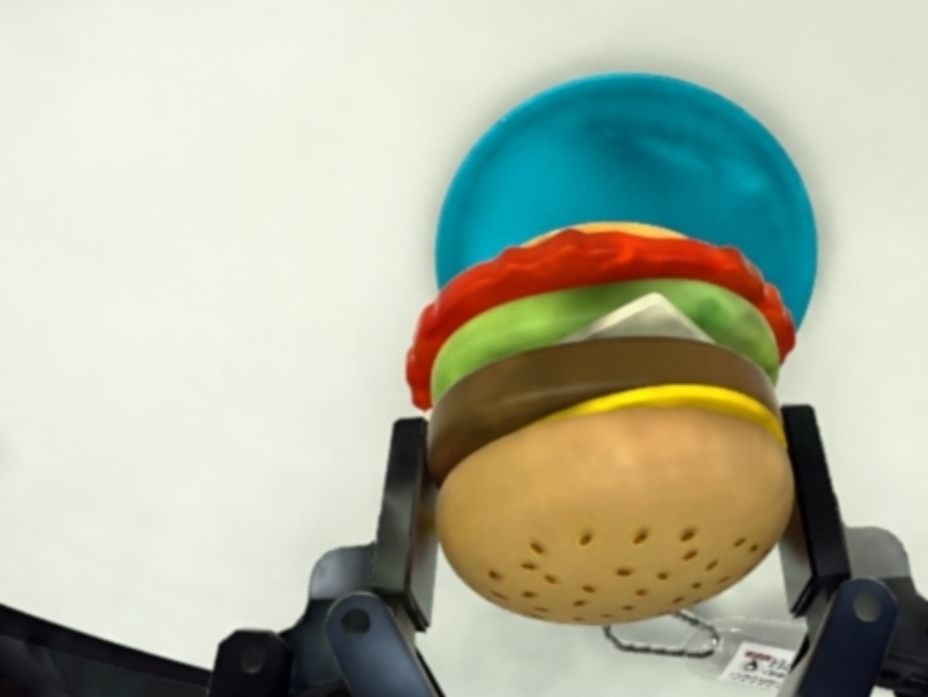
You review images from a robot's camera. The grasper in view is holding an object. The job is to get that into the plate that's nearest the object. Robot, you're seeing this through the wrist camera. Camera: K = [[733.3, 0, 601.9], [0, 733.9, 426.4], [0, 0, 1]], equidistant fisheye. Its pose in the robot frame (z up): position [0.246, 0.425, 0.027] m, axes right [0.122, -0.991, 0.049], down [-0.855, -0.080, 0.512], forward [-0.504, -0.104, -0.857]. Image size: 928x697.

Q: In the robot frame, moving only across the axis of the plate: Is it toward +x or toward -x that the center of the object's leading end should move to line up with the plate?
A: +x

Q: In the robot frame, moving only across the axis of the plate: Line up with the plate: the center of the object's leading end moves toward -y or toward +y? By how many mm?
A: 9 mm -y

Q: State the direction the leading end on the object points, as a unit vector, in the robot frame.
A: [0.49, 0.14, -0.86]

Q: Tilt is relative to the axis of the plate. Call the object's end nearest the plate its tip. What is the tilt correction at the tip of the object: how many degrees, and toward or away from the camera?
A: 31° away from the camera

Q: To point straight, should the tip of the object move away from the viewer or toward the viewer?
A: away

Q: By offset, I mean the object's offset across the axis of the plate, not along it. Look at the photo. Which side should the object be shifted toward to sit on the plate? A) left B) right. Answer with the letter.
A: B

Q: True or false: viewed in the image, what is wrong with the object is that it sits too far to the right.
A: False
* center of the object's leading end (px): (595, 316)
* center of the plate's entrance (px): (627, 267)
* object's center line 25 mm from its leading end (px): (610, 414)
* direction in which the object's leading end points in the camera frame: [-0.12, -0.87, 0.48]
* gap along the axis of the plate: 30 mm
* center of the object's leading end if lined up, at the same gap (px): (638, 310)
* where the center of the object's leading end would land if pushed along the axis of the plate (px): (590, 273)
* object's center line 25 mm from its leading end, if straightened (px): (600, 366)
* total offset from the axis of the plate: 10 mm
